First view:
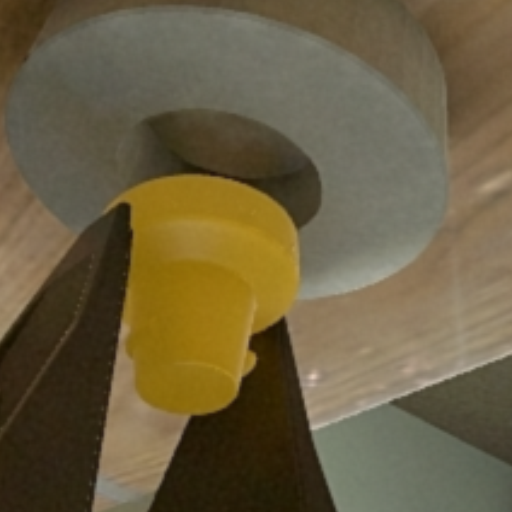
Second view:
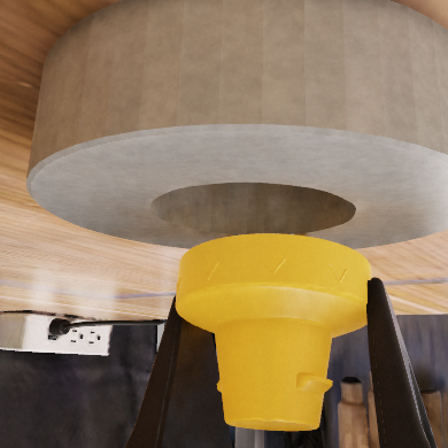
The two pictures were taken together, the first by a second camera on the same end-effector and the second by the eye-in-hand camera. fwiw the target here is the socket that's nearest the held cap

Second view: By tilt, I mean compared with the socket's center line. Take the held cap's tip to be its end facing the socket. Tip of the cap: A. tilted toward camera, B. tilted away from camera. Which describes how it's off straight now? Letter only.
B
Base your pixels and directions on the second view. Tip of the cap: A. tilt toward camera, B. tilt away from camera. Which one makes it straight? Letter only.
A
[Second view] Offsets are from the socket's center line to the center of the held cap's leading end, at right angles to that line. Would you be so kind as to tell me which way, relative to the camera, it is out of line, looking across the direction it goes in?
Away from the camera
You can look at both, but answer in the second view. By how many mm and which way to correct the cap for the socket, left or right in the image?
5 mm left
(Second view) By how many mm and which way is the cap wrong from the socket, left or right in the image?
5 mm right
